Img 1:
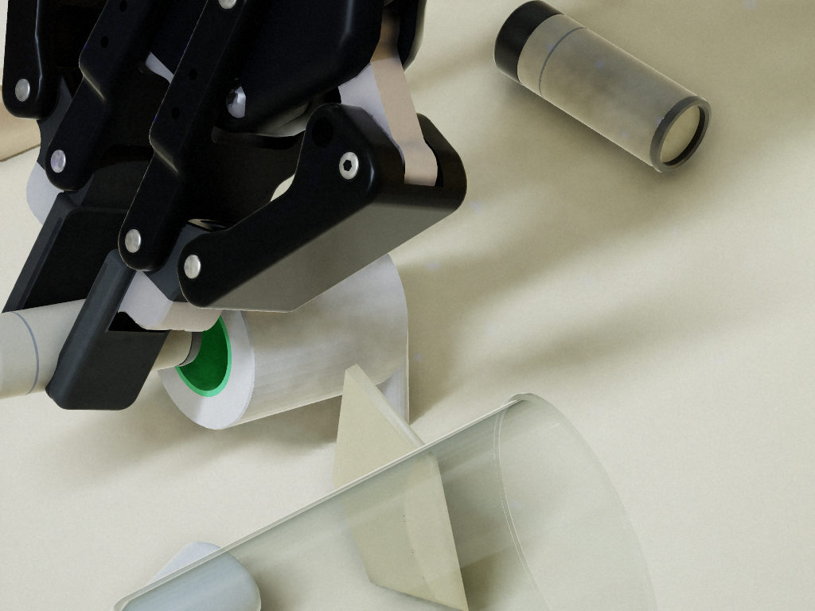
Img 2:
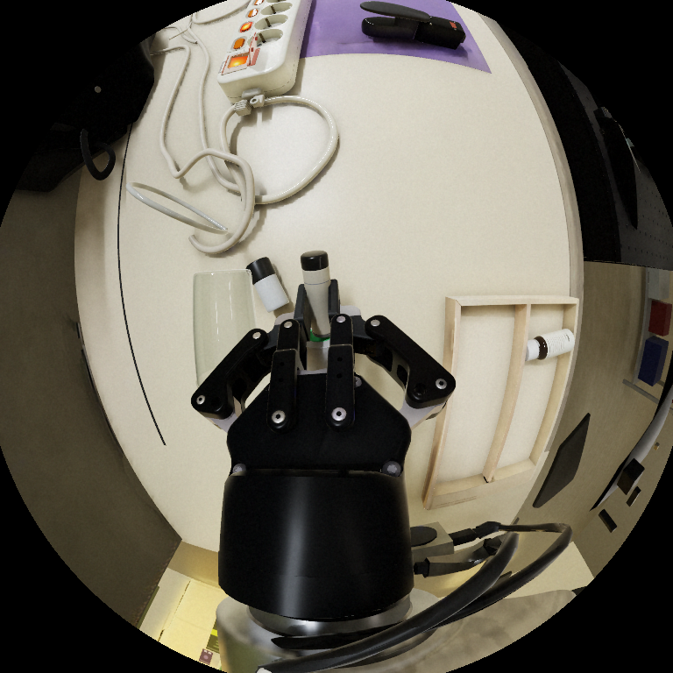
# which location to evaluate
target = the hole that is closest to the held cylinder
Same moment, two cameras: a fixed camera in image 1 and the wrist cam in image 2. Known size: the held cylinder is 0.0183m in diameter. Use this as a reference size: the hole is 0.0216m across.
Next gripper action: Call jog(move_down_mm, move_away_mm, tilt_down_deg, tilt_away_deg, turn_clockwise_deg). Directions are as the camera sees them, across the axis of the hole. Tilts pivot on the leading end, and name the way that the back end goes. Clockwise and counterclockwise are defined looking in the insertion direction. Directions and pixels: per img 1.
jog(5.2, 1.3, 4, -1, 0)
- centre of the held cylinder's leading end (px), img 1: (180, 324)
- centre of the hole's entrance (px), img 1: (198, 343)
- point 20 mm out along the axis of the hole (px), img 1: (124, 363)
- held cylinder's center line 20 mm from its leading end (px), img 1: (103, 337)
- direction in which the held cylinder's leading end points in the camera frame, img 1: [0.79, -0.15, 0.60]
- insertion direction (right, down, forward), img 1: [0.76, -0.21, 0.61]
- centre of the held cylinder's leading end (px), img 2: (324, 331)
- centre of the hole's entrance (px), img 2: (321, 333)
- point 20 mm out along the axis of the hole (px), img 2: (317, 310)
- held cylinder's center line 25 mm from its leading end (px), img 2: (320, 301)
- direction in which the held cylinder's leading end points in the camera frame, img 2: [0.09, 0.82, 0.56]
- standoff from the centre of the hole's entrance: 4.3 mm
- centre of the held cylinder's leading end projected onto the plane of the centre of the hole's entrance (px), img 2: (325, 336)
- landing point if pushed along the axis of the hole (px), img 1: (195, 319)
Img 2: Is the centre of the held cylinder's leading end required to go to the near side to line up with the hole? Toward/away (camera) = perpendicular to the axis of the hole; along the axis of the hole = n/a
no
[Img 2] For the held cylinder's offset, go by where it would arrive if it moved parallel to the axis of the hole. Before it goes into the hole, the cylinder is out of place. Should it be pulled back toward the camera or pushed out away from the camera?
Pushed out
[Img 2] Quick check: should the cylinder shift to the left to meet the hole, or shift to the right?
It should shift to the left.
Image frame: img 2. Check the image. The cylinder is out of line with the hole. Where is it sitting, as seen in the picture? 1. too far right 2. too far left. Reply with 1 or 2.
1
